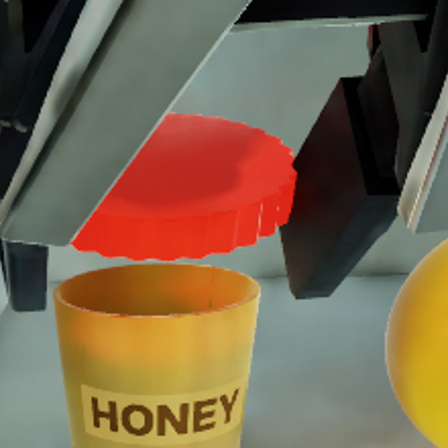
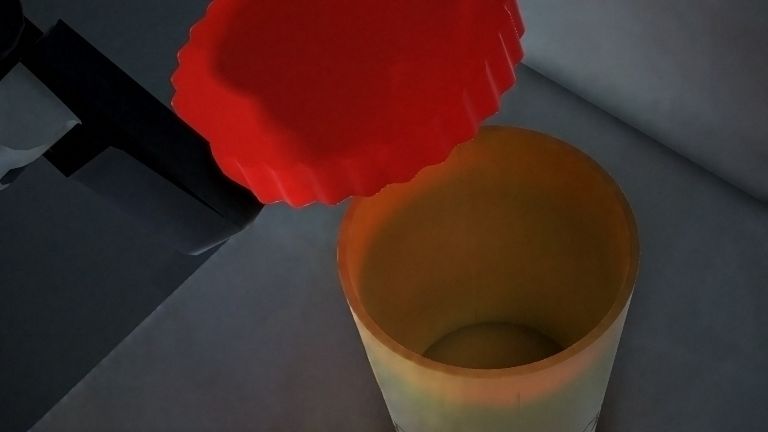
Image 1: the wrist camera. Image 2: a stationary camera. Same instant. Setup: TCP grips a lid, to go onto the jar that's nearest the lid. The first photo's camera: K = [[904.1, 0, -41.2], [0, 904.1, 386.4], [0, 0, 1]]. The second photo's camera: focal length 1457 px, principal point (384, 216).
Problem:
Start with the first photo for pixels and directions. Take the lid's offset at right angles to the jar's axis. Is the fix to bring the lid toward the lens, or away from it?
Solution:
Away from the lens, 22.7 mm.
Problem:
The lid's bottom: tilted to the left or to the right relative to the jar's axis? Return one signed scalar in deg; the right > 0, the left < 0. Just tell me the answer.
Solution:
-2
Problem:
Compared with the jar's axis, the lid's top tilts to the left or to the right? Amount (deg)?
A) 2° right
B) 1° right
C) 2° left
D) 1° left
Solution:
A
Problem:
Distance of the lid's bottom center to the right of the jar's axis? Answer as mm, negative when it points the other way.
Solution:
+0.1
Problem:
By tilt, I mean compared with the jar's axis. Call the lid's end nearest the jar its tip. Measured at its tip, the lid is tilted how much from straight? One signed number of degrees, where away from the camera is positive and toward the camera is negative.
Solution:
+15°
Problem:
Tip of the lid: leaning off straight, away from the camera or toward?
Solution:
Away
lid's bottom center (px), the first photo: (154, 198)
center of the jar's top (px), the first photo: (153, 287)
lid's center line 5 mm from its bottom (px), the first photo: (155, 173)
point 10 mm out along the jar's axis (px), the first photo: (154, 242)
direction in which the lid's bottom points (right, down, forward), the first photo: [0.08, 0.80, 0.59]
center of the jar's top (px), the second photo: (487, 243)
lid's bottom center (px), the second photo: (354, 74)
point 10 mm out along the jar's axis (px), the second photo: (485, 205)
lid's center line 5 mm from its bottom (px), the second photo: (342, 48)
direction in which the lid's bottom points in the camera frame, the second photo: [0.31, 0.64, 0.70]
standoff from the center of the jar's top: 23.7 mm
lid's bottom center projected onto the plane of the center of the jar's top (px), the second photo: (369, 171)
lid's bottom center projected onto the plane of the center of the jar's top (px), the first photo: (154, 317)
